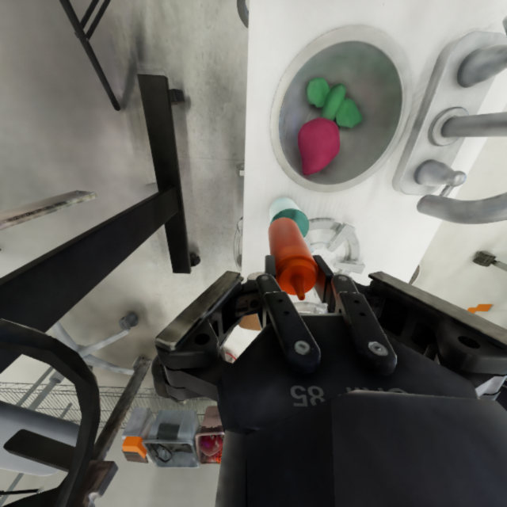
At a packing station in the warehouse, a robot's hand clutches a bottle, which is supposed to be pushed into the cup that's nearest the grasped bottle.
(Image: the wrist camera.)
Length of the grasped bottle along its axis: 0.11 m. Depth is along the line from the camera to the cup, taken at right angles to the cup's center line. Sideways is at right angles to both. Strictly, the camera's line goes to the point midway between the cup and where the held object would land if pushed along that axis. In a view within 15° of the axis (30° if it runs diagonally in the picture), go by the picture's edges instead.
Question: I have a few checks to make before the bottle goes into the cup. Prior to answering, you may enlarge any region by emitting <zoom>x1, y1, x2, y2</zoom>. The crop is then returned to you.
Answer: <zoom>200, 170, 350, 320</zoom>
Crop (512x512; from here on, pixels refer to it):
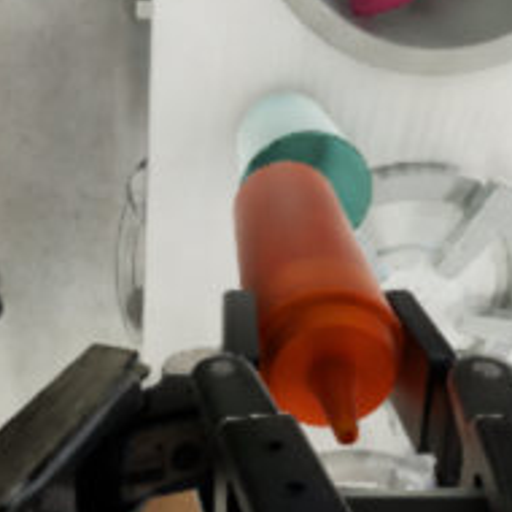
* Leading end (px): (283, 209)
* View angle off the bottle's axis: 24.1°
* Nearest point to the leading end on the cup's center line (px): (312, 217)
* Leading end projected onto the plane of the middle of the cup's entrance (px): (277, 189)
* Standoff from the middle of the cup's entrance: 17.9 mm

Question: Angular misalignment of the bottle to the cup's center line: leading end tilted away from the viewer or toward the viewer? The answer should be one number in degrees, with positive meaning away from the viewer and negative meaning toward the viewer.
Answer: +0.5
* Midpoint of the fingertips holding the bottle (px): (313, 325)
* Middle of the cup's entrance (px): (305, 196)

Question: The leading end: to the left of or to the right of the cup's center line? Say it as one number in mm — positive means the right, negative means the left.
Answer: -8.1

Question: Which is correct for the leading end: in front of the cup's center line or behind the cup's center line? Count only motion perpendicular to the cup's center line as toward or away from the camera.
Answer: In front

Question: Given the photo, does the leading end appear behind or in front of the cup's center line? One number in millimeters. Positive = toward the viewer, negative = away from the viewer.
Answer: +6.3
